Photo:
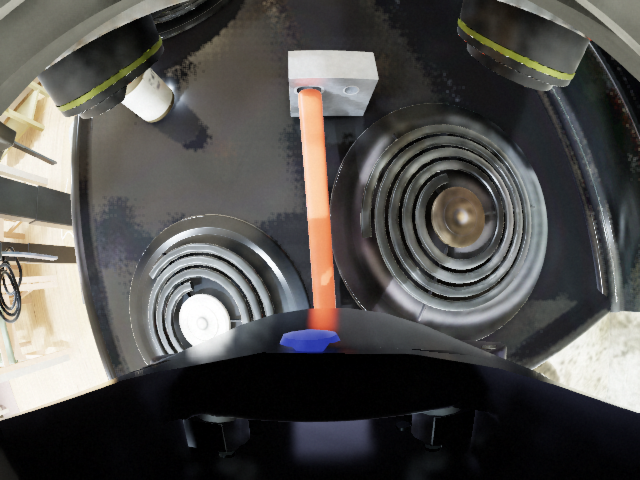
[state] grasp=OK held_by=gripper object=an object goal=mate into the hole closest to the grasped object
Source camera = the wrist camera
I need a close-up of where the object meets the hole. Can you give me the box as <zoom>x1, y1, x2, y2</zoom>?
<zoom>250, 60, 350, 160</zoom>
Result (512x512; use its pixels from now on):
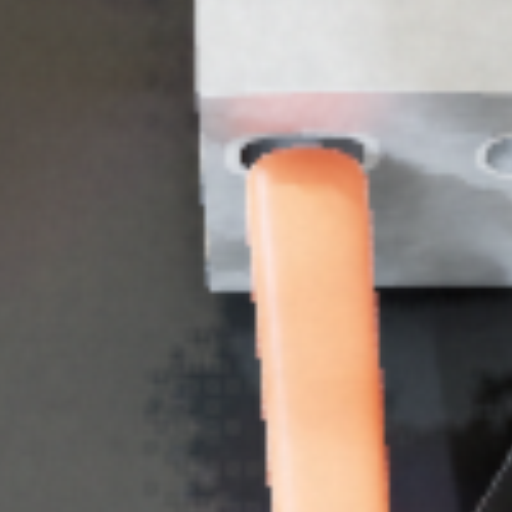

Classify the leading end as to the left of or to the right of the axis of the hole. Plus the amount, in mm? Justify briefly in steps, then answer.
Leading end at (303, 155), hole at (302, 155)
Gap along the axis ≈ 1.5 mm
Pushed straight in, it lands at (303, 147)
Its miss has a component of 1.0 px to the right
Scale that way ≈ 7.12 px/mm
Offset = 1.0 / 7.12 = 0.1 mm
=> 0.1 mm right

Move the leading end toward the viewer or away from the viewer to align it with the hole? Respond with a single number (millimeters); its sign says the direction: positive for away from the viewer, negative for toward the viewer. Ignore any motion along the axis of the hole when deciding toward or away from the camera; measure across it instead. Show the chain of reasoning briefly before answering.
Leading end at (303, 155), hole at (302, 155)
Gap along the axis ≈ 1.5 mm
Pushed straight in, it lands at (303, 147)
Its miss has a component of 8.0 px toward the viewer
Scale that way ≈ 3.92 px/mm
Offset = 8.0 / 3.92 = 2.0 mm
=> 2.0

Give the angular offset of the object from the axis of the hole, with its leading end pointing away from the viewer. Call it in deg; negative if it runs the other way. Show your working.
Leading end at (303, 155)
50 mm back along its center line: (327, 469)
If it were straight, that would be at (322, 473)
The difference has a component of 2.9 px toward the viewer
At about 2.96 px/mm, that's 2.9 / 2.96 = 1.0 mm
Its rear end leans asin(1.0 / 50) = 1° that way, so its leading end points away from the viewer
=> 1
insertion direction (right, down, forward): [-0.06, -1.00, 0.07]
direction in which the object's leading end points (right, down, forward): [-0.07, -0.99, 0.09]
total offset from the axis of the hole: 2.0 mm
